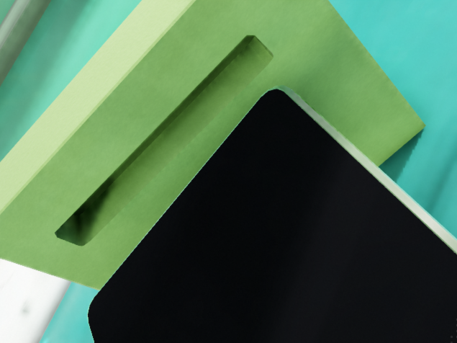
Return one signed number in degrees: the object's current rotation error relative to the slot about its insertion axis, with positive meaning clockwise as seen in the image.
-4

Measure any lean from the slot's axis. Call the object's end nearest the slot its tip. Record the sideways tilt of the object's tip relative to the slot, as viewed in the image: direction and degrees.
Left, 7°

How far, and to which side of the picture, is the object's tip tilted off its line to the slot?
7° to the left

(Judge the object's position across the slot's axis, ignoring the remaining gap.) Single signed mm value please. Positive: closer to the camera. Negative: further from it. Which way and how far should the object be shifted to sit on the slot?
0.7
